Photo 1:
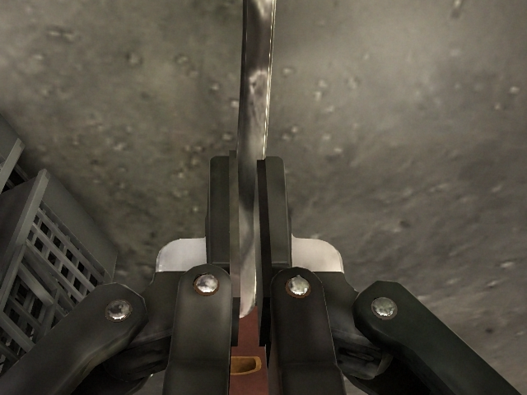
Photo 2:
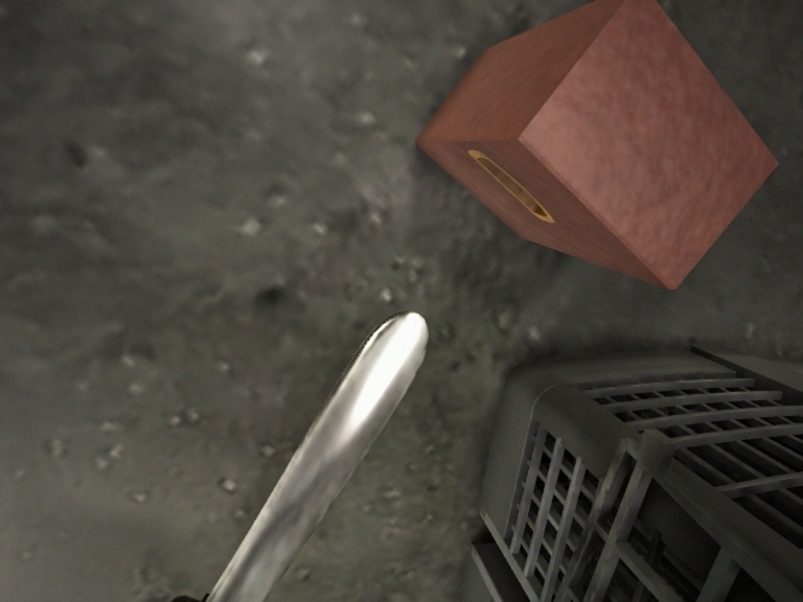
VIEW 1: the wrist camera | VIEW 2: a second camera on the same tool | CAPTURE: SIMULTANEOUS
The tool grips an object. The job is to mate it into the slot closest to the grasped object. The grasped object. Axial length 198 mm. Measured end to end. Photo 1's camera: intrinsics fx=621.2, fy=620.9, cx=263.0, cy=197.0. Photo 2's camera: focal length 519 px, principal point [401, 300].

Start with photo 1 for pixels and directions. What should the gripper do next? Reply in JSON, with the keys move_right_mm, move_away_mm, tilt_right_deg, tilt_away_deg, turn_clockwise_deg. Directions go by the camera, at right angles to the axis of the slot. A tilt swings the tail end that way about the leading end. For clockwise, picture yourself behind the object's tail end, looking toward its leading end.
{"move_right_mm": -0.2, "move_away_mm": 1.6, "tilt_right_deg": 0, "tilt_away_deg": 12, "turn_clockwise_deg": 0}
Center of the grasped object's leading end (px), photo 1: [237, 315]
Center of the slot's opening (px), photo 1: [234, 365]
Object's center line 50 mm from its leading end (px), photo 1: [243, 229]
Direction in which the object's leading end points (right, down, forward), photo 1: [-0.06, 0.67, 0.74]
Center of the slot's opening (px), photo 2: [514, 187]
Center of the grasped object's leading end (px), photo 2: [418, 314]
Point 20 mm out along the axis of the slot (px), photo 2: [447, 272]
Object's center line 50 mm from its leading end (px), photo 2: [265, 553]
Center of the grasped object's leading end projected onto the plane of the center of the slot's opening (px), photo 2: [517, 188]
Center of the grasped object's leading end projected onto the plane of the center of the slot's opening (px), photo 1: [234, 368]

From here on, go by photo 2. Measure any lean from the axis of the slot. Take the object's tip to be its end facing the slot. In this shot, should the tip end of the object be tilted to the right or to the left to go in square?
It should be tilted to the right.

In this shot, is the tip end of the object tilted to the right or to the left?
It's tilted to the left.
